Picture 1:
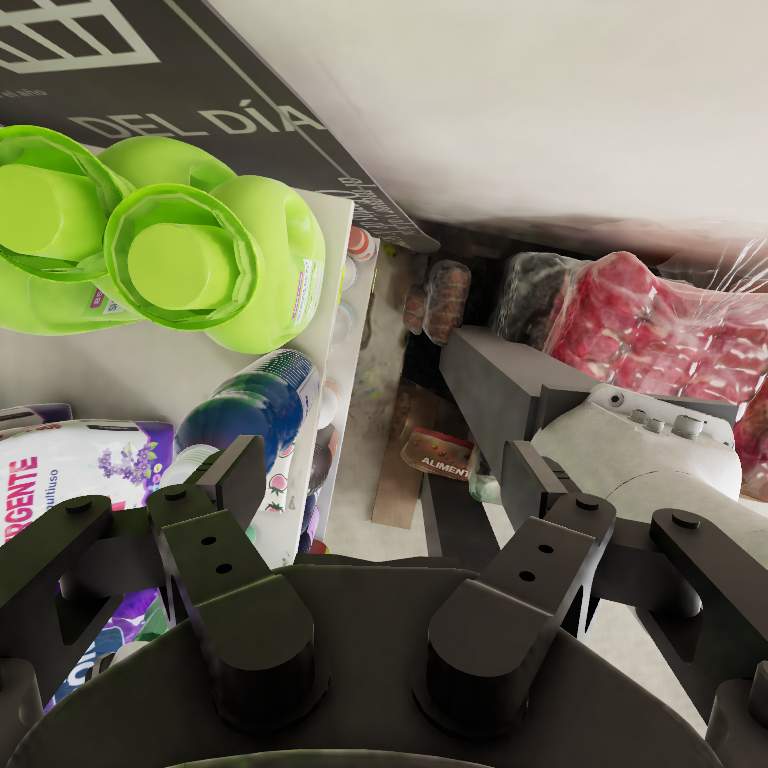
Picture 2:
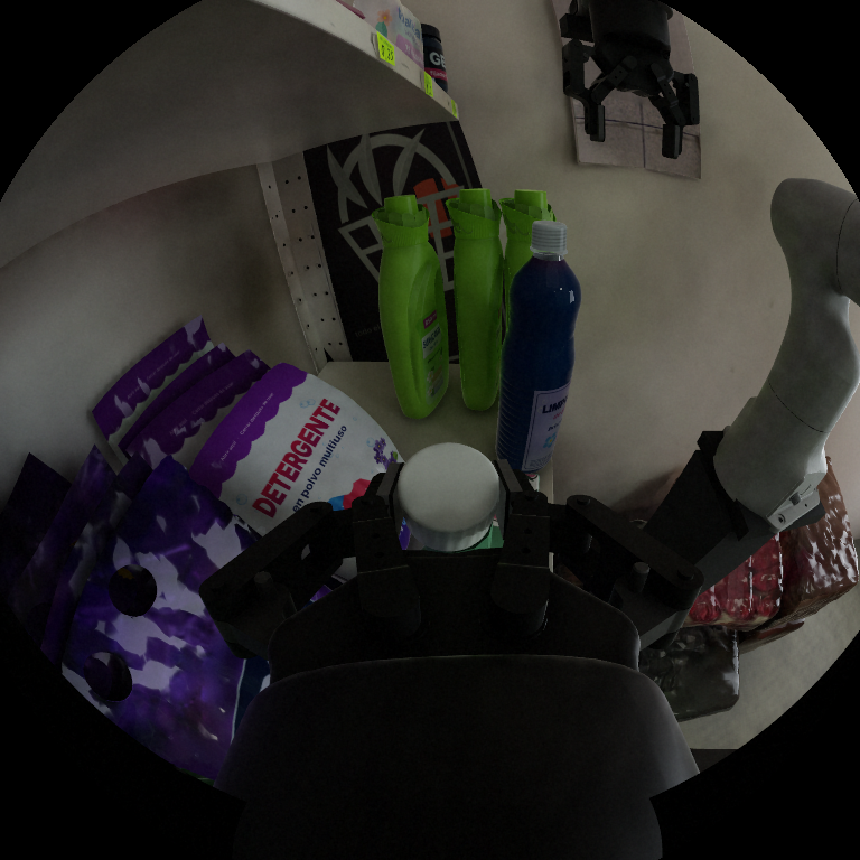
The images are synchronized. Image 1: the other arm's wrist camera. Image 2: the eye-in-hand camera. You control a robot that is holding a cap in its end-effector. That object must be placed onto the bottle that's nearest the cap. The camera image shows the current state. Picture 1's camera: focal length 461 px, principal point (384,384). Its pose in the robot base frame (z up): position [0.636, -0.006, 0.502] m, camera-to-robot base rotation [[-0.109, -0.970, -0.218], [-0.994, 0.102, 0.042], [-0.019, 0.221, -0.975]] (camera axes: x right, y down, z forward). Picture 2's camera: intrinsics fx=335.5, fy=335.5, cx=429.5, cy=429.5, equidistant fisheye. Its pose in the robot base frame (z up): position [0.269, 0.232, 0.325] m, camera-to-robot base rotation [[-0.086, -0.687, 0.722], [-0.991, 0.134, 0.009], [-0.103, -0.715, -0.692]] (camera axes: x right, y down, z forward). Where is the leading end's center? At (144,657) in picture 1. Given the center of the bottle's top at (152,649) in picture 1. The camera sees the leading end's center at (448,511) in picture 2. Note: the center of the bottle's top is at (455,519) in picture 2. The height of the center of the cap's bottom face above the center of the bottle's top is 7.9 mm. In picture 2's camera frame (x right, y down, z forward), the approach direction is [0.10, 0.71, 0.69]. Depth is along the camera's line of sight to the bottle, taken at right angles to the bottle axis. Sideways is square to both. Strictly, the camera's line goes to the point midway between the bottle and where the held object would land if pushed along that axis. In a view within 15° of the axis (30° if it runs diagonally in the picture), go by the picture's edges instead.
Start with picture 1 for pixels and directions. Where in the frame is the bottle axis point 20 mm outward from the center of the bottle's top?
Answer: (140,669)
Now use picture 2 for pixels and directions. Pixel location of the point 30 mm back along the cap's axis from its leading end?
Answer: (449,487)
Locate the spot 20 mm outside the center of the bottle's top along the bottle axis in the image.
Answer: (453,497)
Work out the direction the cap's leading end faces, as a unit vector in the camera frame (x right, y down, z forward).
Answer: [0.04, 0.54, 0.84]
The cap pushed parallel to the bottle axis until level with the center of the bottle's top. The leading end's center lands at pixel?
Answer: (449,519)
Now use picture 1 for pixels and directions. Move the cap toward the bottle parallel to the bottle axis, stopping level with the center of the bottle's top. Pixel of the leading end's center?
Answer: (149,649)
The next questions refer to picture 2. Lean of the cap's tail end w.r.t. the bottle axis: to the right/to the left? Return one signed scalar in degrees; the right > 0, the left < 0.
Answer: 3
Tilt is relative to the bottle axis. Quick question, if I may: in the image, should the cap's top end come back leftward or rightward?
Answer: It should come back 3° leftward.
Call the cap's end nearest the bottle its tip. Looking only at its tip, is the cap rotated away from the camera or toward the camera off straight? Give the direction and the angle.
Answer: Away from the camera, 13°
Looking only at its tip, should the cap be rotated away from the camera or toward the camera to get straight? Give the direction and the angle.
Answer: Toward the camera, 13°
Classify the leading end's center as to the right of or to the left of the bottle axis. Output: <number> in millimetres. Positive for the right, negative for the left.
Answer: -3
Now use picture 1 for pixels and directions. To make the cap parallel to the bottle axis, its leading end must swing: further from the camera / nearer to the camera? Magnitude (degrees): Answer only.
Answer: Further, 9 deg
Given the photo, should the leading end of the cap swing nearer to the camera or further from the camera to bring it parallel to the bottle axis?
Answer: Further
